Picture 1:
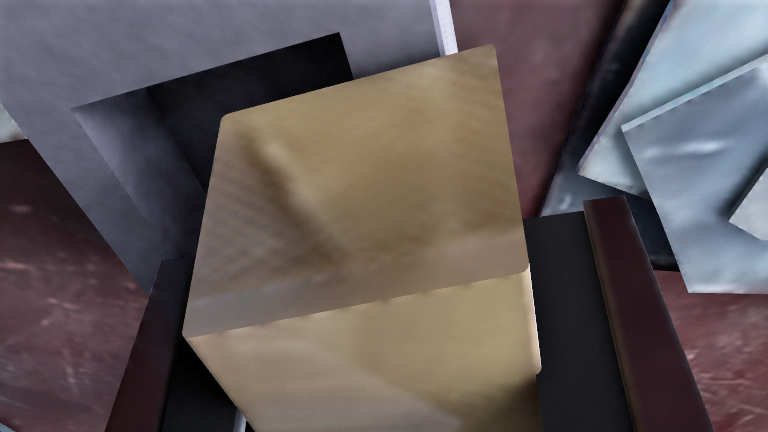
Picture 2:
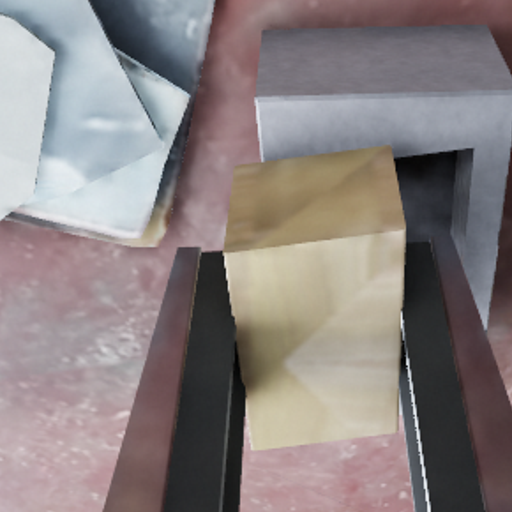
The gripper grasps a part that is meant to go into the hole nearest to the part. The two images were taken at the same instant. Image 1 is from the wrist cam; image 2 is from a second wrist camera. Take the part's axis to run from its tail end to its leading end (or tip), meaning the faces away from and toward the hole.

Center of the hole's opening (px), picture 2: (391, 262)
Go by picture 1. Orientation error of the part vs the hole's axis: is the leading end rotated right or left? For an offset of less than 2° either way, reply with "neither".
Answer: neither
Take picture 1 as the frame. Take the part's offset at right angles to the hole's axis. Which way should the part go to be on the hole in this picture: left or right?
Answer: left
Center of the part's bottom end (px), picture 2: (317, 259)
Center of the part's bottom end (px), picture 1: (398, 229)
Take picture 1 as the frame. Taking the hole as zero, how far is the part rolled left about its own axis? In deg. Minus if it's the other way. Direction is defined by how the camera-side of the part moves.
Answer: 0
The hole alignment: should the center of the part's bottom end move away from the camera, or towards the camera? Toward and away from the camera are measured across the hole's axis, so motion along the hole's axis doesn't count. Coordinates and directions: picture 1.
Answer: Away
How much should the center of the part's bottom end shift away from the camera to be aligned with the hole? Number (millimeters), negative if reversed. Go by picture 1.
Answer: +2
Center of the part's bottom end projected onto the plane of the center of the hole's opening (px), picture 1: (398, 220)
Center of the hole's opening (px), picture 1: (274, 224)
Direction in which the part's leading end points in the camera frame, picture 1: [-0.01, -0.76, 0.65]
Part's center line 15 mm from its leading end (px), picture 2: (318, 305)
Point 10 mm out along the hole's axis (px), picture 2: (395, 292)
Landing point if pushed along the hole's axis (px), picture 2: (317, 255)
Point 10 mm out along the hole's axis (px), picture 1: (267, 287)
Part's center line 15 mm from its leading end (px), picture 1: (401, 329)
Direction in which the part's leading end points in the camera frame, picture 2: [-0.07, -0.63, 0.78]
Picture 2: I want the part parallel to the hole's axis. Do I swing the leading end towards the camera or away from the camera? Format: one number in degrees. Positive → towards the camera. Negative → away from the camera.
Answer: 0
